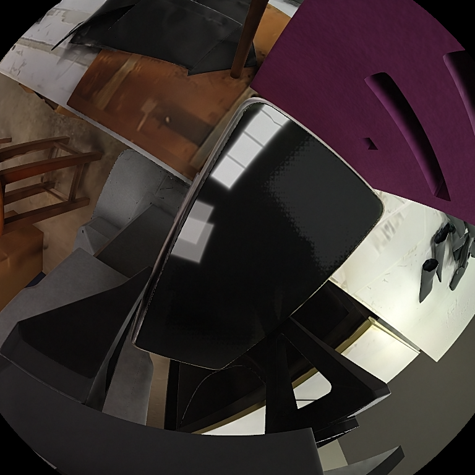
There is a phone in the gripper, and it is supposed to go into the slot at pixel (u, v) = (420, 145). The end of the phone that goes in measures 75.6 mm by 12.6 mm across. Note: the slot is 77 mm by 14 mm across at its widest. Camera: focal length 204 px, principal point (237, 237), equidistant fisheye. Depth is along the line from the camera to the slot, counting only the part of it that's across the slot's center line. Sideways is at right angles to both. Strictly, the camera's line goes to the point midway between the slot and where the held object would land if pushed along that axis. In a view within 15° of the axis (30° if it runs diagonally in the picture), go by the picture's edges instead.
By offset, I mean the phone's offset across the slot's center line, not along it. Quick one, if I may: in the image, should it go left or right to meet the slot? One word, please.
right
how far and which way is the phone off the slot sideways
29.8 mm left
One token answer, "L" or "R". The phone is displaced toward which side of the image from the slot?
L
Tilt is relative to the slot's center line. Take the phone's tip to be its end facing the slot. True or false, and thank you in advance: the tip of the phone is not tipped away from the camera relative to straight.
True
